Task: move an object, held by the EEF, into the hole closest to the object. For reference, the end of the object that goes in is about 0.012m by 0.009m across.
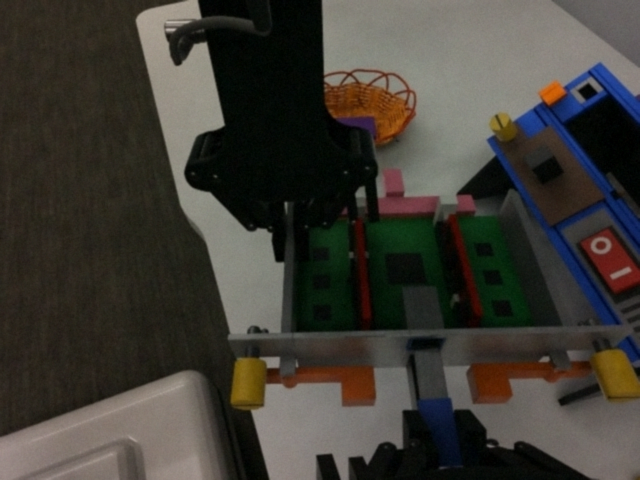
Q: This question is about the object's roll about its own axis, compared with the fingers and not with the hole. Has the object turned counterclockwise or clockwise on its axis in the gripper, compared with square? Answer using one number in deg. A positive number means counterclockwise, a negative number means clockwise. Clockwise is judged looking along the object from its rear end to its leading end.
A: 14
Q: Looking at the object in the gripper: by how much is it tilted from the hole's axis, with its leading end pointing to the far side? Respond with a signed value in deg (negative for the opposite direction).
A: -2
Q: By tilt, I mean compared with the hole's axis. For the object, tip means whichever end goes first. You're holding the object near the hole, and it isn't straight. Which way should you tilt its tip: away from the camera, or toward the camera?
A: away
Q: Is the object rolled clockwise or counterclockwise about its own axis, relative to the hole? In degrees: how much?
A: counterclockwise, 13°
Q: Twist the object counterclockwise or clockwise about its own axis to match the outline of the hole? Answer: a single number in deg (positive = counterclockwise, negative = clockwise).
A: -13
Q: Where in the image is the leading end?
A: x=426, y=351
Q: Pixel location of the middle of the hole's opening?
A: x=425, y=344
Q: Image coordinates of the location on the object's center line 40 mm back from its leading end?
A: x=441, y=444
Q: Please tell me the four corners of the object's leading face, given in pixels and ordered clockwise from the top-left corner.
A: x=414, y=349, x=438, y=347, x=439, y=353, x=415, y=355
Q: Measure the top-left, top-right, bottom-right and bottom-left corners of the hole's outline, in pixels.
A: x=413, y=340, x=441, y=339, x=437, y=348, x=410, y=349
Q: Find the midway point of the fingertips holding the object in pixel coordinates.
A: x=436, y=429
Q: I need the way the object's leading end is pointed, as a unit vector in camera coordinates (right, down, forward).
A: [0.00, -0.81, 0.59]
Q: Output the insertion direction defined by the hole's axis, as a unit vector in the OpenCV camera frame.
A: [0.00, -0.78, 0.62]
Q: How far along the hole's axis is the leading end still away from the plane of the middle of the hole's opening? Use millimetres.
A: 3.3 mm
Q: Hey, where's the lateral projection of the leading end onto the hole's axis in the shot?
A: x=426, y=351
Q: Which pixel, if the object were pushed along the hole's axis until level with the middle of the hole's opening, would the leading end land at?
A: x=425, y=344
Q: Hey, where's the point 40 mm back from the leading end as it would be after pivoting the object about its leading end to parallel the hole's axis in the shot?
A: x=442, y=443
